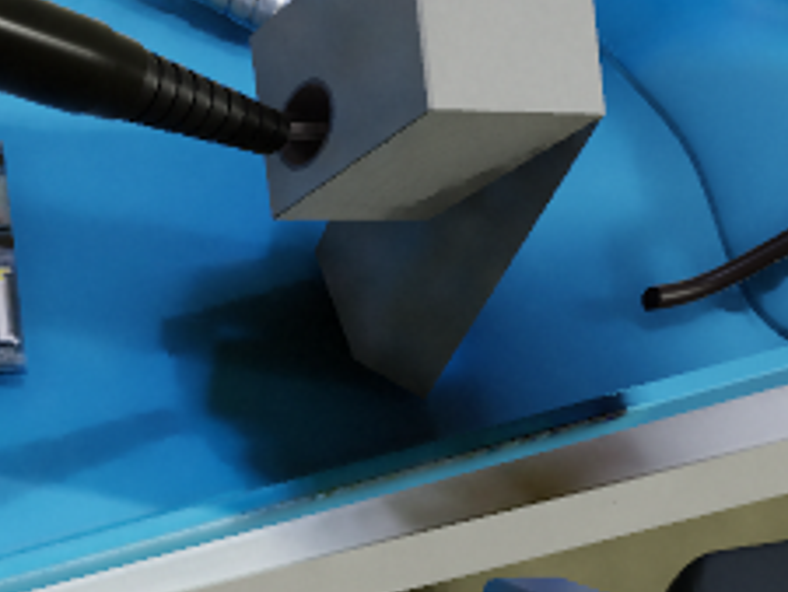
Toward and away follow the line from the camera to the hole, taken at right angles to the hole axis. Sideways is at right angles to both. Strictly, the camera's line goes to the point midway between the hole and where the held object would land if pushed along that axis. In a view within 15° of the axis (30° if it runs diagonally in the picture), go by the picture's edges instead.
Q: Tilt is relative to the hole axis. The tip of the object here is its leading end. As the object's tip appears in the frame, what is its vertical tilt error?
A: Tip tilted down
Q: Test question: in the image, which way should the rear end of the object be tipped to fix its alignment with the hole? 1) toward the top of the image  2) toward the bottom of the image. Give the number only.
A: 2
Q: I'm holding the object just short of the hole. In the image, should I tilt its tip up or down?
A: Up
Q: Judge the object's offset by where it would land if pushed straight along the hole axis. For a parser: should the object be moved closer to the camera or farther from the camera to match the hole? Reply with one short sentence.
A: It should be moved closer to the camera.
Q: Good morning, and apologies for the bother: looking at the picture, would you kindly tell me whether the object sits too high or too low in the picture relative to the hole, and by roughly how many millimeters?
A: Too low, by 1.6 mm
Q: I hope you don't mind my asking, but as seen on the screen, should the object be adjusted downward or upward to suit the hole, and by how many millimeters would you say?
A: Upward, 1.6 mm
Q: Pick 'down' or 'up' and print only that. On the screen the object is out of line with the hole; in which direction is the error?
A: down
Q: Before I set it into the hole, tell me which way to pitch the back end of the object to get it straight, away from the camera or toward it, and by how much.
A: Away from the camera by 7°
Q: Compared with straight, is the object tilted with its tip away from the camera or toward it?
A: It's tilted with its tip away from the camera.
